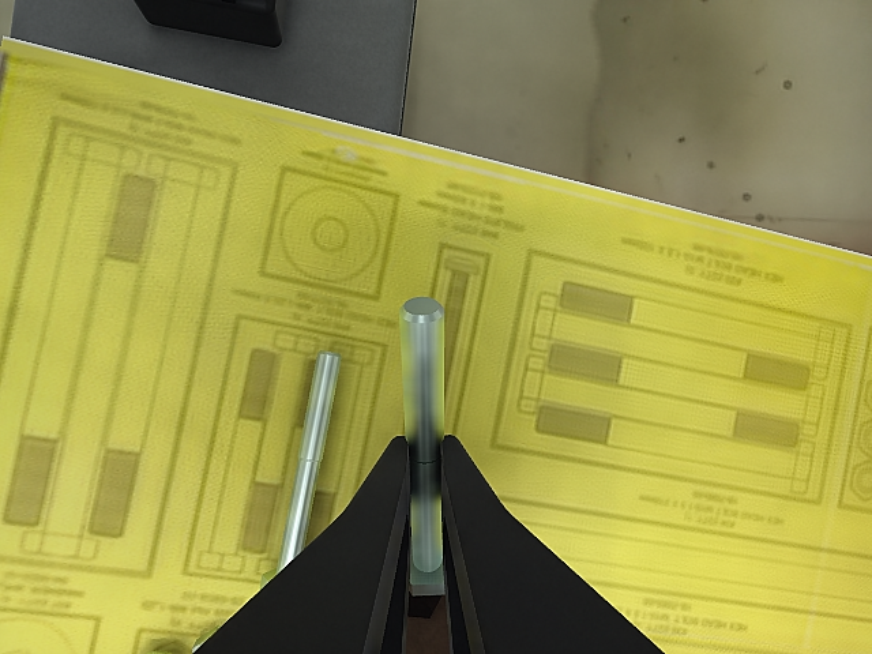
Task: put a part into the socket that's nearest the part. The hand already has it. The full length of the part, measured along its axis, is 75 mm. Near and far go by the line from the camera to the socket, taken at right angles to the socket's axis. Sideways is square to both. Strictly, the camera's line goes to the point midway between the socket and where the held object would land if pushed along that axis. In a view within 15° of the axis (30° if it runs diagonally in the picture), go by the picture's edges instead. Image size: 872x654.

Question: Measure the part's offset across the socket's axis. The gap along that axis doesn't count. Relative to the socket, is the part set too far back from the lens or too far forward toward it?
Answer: Too far back from the lens, 3 mm.
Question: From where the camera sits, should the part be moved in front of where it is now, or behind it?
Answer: in front
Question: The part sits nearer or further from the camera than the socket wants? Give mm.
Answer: Further, 3 mm.
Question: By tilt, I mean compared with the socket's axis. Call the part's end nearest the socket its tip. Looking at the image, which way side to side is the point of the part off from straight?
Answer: Right
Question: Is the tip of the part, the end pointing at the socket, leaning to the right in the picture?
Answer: Yes
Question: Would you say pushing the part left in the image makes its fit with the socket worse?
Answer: No
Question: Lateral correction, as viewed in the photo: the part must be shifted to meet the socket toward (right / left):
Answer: Left
